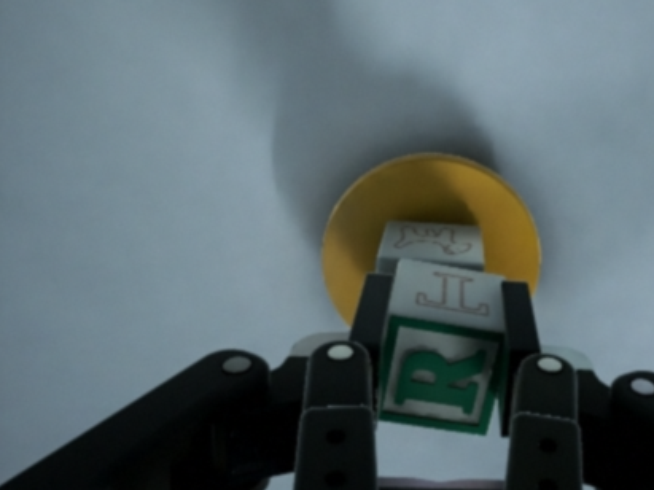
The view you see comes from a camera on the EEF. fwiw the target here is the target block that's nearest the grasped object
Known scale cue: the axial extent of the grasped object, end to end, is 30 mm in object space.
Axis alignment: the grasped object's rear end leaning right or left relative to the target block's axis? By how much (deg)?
0°
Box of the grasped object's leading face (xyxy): [381, 256, 506, 367]
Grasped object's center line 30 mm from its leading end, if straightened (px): [440, 374]
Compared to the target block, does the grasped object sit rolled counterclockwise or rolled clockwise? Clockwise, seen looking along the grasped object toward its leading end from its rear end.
Clockwise
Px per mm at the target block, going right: 3.6
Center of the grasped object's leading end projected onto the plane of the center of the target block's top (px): [443, 312]
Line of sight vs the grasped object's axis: 30°
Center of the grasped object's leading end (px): [443, 313]
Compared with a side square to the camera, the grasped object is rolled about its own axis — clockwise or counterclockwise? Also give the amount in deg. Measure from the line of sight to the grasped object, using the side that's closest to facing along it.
Clockwise, 8°
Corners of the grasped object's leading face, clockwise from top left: [399, 256], [506, 274], [484, 367], [381, 351]
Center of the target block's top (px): [427, 310]
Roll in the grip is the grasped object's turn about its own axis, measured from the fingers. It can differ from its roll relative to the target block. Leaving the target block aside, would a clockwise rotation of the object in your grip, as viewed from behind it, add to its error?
Yes
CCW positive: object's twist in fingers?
-7°
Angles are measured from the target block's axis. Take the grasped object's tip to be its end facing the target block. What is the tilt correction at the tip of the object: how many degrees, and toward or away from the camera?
2° away from the camera
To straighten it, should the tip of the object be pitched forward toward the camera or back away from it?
The tip should be pitched back away from the camera.
